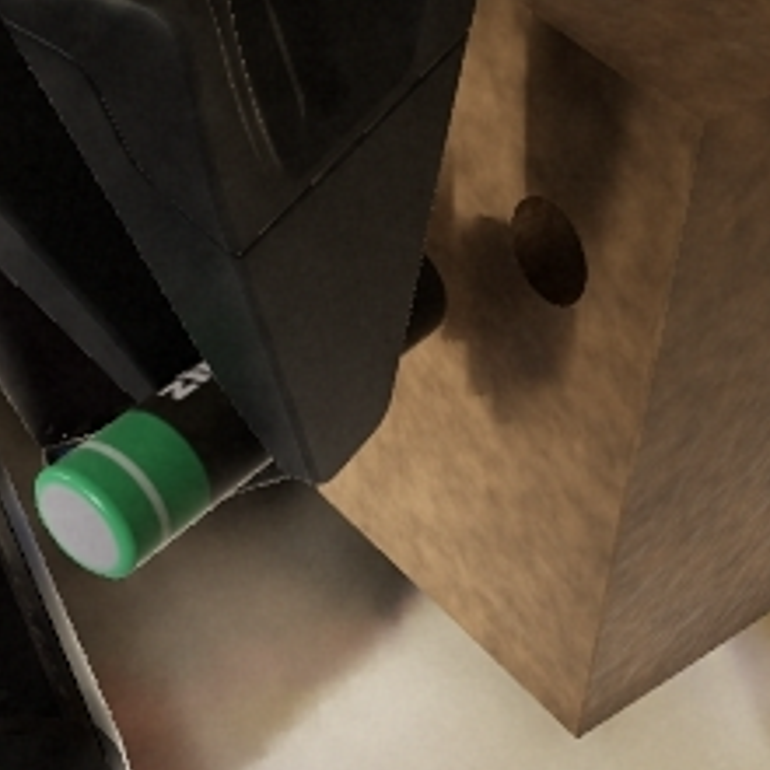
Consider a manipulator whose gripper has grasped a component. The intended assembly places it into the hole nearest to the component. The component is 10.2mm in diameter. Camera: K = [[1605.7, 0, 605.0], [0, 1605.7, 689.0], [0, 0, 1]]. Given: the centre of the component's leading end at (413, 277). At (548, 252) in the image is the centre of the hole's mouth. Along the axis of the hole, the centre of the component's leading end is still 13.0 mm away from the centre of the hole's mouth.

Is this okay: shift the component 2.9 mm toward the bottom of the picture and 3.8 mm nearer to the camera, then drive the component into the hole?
Not yet. Tilt the component's tail end 10 deg toward the top of the picture and 11 deg further from the camera, pivoting on its leading end. Then make that move, and push it straight in.
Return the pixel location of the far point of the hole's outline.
(518, 264)
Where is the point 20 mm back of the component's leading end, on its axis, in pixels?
(277, 379)
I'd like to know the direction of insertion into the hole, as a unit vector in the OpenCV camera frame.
[0.73, -0.47, 0.50]
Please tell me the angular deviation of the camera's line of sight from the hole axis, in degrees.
55 deg
